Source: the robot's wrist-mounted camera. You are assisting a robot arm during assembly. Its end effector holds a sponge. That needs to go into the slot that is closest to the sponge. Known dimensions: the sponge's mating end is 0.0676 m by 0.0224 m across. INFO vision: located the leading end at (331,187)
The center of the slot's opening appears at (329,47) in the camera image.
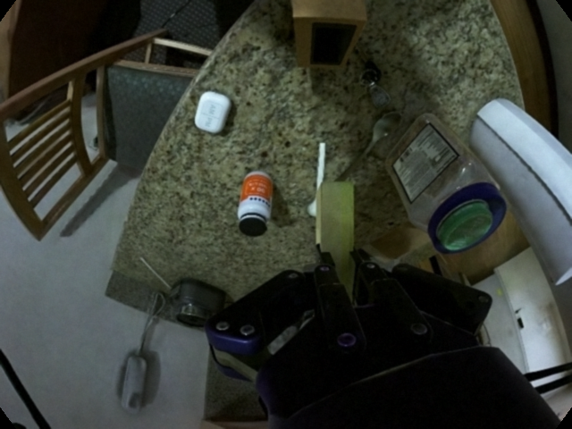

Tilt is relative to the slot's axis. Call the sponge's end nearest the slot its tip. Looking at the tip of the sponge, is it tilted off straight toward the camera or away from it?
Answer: Away
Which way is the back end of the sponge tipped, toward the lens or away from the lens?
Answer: Toward the lens
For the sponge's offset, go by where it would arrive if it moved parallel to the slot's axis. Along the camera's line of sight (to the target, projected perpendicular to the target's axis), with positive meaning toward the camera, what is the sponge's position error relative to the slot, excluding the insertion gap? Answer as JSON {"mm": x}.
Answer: {"mm": 9.6}
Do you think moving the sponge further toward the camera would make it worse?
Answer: Yes
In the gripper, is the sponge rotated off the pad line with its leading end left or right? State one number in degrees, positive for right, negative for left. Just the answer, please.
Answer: 1
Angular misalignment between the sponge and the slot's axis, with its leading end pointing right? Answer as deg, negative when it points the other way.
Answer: -3
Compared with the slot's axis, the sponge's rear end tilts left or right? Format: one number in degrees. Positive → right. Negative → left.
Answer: 3
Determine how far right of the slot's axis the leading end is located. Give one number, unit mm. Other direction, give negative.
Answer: -0.4
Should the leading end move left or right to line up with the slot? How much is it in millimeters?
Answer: Right, 0.4 mm
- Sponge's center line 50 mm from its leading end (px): (332,250)
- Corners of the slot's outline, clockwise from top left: (316,27), (352,29), (338,62), (312,61)
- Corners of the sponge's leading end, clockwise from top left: (320,180), (354,180), (339,191), (315,191)
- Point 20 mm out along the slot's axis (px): (330,68)
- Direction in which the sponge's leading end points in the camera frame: [-0.01, -1.00, 0.02]
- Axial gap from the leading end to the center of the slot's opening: 118.7 mm
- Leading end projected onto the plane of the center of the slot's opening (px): (328,42)
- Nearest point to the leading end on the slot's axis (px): (332,185)
